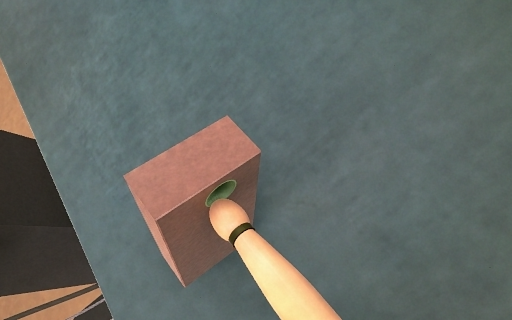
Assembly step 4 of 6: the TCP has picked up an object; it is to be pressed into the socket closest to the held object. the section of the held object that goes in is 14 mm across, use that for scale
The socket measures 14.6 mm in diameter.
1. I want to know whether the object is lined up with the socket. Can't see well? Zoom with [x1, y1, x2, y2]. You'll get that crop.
[140, 130, 310, 300]
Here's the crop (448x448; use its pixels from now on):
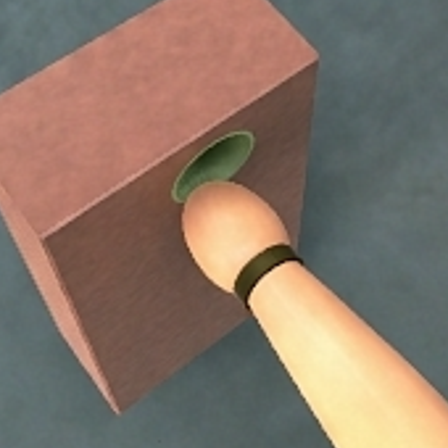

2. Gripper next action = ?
Tilt the object's tail end 10° away from the camera, pivoting on its leading end. Shift the object 4.3 mm right and 2.3 mm towards the camera. Then guide it straight in.
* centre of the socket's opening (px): (214, 167)
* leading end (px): (198, 192)
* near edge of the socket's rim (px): (202, 152)
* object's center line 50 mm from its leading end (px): (403, 441)
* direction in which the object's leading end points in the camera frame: [-0.60, -0.59, 0.54]

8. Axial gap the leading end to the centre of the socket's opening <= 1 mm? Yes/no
yes
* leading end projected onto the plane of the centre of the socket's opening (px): (196, 189)
